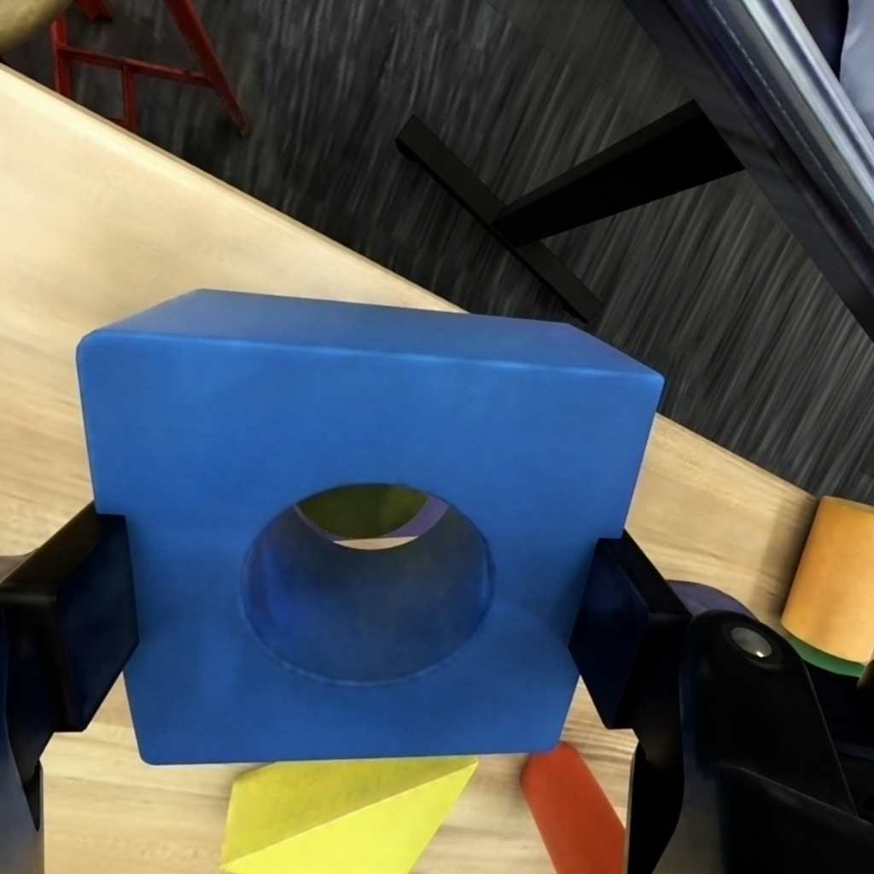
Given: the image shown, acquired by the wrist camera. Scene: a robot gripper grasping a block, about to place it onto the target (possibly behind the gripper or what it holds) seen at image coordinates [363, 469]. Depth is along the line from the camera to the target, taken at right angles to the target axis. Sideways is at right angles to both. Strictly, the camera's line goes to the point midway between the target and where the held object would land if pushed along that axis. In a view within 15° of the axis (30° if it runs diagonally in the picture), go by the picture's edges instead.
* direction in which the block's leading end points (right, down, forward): [-0.11, -0.39, 0.91]
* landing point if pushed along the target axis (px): [366, 461]
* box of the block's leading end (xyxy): [179, 285, 571, 612]
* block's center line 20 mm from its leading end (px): [373, 528]
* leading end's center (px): [374, 478]

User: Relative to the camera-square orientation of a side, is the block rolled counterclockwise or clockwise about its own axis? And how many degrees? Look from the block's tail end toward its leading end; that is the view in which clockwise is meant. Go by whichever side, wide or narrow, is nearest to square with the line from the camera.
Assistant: 2° clockwise
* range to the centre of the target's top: 12.5 cm

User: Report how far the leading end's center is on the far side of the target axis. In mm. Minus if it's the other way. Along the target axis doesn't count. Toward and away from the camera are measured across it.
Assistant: -1.5

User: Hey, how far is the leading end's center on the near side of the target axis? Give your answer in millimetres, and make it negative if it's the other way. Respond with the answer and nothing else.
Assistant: 1.5

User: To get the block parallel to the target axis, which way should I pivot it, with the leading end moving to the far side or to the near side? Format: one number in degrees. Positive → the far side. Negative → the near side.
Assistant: 6

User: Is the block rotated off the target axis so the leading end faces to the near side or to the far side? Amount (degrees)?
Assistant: 6° to the near side

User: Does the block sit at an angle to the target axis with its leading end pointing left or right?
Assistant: right
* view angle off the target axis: 18°
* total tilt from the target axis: 13°
